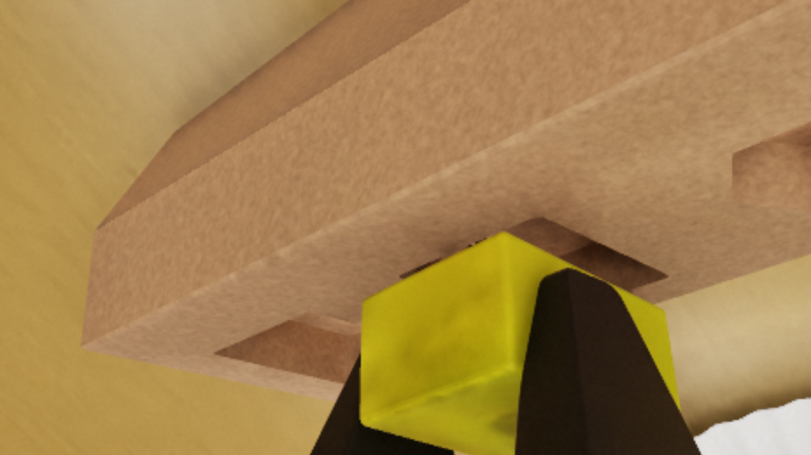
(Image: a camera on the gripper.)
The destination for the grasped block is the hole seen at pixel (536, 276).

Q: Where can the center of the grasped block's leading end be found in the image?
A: (515, 302)

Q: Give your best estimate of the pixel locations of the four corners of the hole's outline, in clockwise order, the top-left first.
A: (393, 276), (539, 215), (672, 276), (533, 323)

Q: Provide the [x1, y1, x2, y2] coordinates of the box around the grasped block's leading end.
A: [356, 225, 670, 360]

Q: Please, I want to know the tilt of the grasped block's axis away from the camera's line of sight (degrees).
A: 65°

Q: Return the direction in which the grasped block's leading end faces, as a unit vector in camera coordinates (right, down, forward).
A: [0.01, -0.88, 0.48]

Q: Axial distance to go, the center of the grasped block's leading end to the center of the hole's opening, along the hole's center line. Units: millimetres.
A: 11.8 mm

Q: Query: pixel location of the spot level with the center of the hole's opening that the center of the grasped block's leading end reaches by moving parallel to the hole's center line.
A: (509, 222)

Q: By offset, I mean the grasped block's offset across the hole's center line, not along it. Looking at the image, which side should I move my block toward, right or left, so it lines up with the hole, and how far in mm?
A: Right, 3.3 mm

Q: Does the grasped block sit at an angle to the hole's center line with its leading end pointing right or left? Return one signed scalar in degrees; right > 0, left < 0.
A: 3

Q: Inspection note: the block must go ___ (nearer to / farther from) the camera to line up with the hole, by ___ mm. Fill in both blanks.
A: Farther from, 20.6 mm

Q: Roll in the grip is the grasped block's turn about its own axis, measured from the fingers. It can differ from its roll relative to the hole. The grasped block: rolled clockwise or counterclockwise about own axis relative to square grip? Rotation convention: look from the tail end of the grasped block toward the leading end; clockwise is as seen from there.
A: Counterclockwise

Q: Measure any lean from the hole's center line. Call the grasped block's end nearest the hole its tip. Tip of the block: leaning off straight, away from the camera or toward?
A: Away

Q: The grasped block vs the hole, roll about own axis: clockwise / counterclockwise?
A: Counterclockwise
